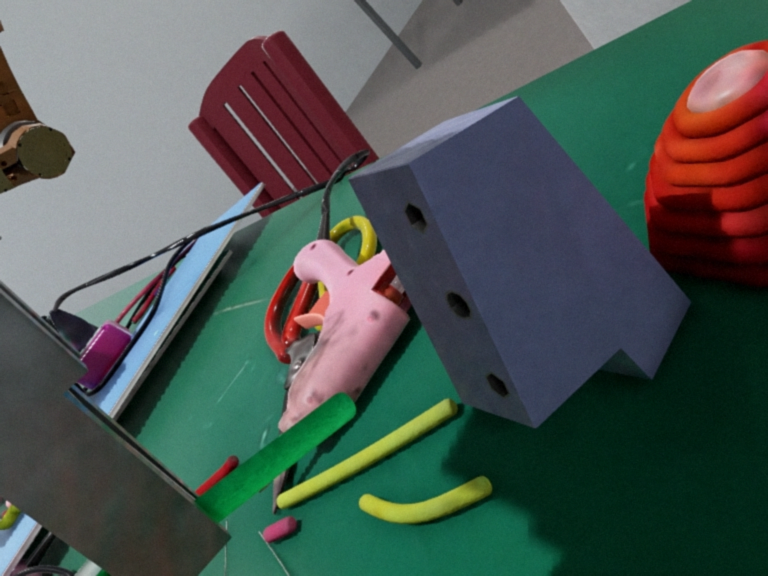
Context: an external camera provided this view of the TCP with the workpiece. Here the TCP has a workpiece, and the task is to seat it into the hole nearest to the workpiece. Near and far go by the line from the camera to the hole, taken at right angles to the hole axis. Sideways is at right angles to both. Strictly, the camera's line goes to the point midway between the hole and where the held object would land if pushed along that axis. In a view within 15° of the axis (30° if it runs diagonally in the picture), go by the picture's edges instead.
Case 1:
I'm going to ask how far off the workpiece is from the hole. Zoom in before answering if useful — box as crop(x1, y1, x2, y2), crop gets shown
crop(180, 160, 560, 540)
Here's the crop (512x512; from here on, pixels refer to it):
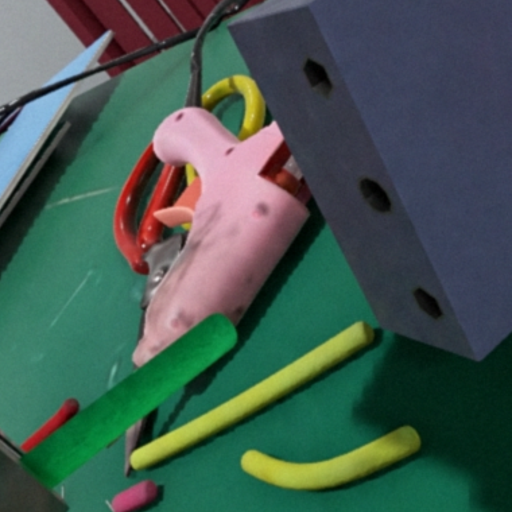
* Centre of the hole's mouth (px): [375, 195]
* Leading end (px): [229, 324]
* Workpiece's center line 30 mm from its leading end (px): [69, 449]
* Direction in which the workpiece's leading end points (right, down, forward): [0.75, -0.53, 0.41]
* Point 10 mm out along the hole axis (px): [334, 227]
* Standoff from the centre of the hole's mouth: 34 mm
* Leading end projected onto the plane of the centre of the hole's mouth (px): [380, 206]

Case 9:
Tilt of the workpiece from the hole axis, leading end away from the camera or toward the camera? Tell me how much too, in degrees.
Away, 0.6°

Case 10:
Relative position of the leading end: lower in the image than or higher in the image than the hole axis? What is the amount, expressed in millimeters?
Lower, 2 mm
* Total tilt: 0.6°
